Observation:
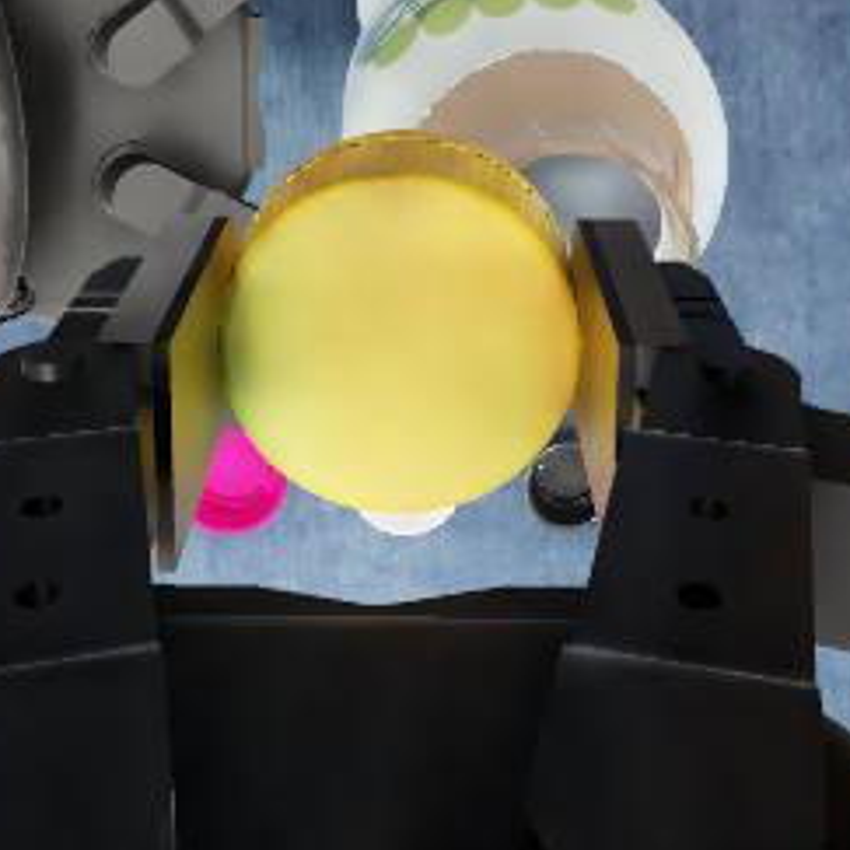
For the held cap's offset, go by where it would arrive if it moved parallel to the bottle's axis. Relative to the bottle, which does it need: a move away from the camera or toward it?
away

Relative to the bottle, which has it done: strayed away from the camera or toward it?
toward

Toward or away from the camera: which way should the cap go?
Away from the camera

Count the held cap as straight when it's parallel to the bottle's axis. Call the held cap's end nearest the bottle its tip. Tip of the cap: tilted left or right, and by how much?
Right by 3°

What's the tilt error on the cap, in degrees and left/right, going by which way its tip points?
3° right

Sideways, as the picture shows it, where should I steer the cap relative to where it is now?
Further right
